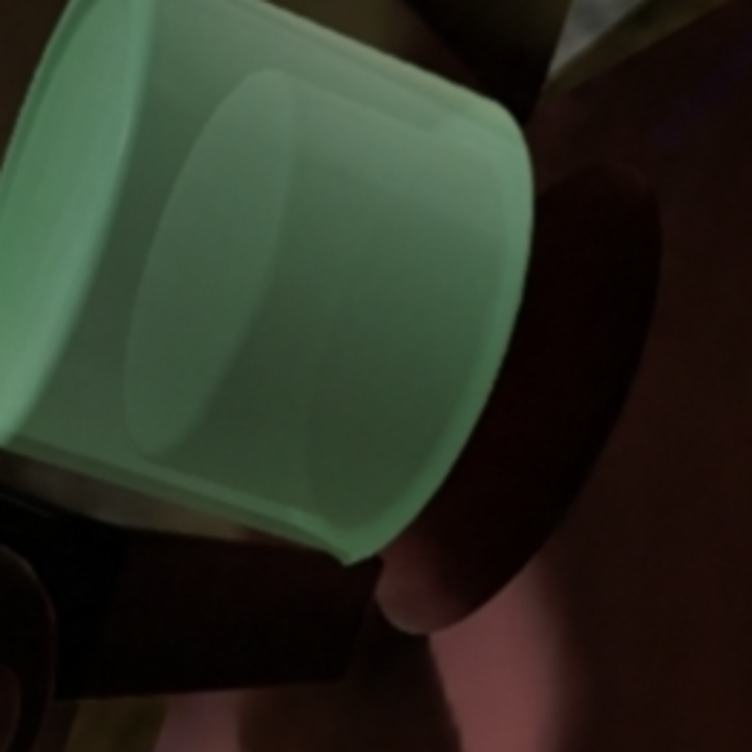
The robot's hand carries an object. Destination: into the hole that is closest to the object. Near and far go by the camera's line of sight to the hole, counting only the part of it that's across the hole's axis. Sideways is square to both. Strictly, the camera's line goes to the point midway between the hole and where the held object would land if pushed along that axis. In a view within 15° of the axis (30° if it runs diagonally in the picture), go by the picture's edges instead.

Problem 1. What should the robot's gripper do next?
Swing the object's tail end 4.4° toward the top of the picture and 3.3° to the far side, pivoting on its leading end. Move the object 0.6 mm toward the bottom of the picture. Then slide it straight in.
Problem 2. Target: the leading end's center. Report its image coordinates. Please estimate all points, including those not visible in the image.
(402, 342)
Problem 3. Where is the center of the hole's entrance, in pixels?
(499, 402)
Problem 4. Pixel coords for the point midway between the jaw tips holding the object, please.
(282, 301)
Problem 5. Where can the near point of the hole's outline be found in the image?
(602, 451)
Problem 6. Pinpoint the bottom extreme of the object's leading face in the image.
(317, 560)
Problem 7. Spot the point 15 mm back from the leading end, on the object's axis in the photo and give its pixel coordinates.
(140, 246)
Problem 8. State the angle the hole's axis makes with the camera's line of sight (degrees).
66.0
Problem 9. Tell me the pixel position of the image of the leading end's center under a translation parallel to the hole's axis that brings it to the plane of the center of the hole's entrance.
(506, 391)
